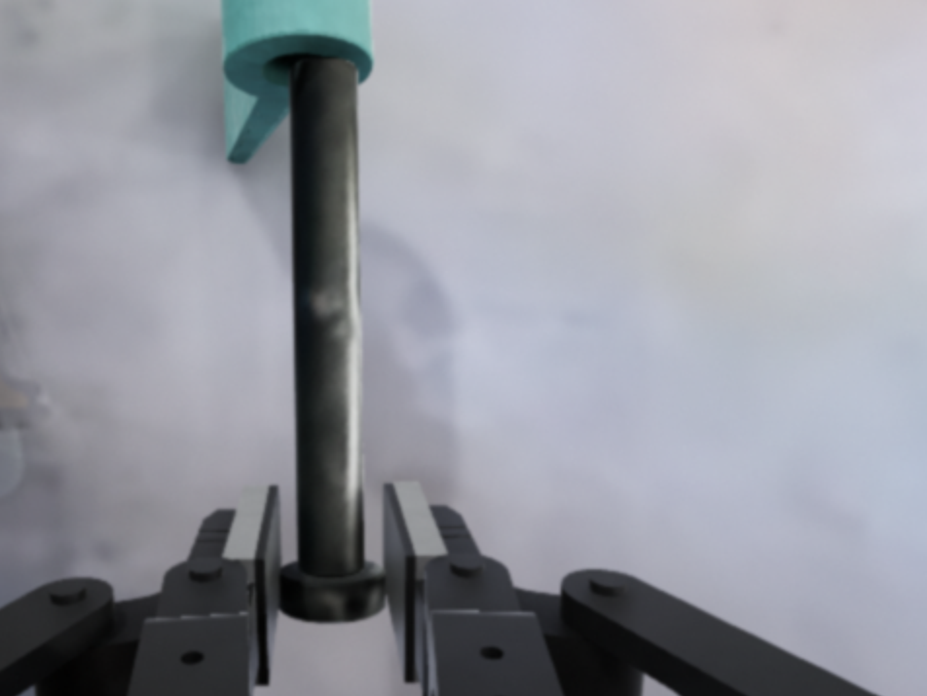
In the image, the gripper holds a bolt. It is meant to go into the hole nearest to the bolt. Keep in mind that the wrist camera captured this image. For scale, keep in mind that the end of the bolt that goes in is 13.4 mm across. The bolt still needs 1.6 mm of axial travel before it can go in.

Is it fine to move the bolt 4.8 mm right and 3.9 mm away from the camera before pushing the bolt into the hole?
No. That move goes the wrong way. Swing the bolt's tail end 4° towards the camera, pivoting on its leading end. Move the bolt 4.8 mm left and 3.9 mm away from the camera. Then push it straight in.
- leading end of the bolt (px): (323, 68)
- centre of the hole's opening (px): (298, 70)
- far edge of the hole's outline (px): (299, 87)
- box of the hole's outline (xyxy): [261, 53, 336, 87]
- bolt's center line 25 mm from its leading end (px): (325, 199)
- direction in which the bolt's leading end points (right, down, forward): [-0.02, -1.00, -0.05]
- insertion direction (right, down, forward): [-0.04, -1.00, 0.03]
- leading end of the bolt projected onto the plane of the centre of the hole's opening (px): (322, 60)
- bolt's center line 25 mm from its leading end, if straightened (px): (328, 196)
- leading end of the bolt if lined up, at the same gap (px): (299, 78)
